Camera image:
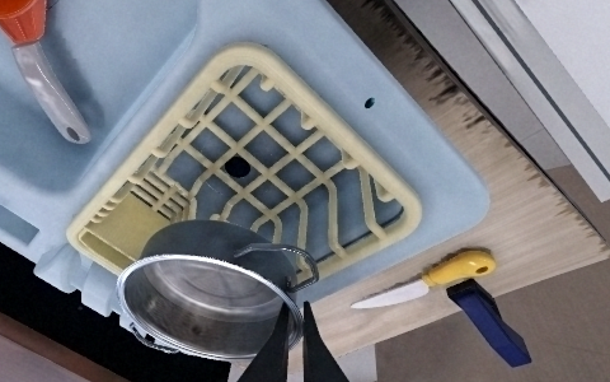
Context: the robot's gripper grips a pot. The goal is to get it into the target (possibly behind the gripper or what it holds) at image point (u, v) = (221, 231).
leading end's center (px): [220, 269]
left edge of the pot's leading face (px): [149, 248]
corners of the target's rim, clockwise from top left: [242, 50], [420, 221], [210, 330], [69, 240]
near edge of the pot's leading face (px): [236, 222]
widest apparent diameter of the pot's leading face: 149 px
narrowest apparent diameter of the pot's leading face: 88 px
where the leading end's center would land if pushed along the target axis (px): [224, 257]
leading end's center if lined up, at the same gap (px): [218, 243]
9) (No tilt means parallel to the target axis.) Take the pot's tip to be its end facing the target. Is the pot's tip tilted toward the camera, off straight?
Yes.
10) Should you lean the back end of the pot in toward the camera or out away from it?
toward
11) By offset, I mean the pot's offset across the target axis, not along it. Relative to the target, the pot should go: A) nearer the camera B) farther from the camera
A
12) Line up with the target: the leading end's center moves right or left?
left
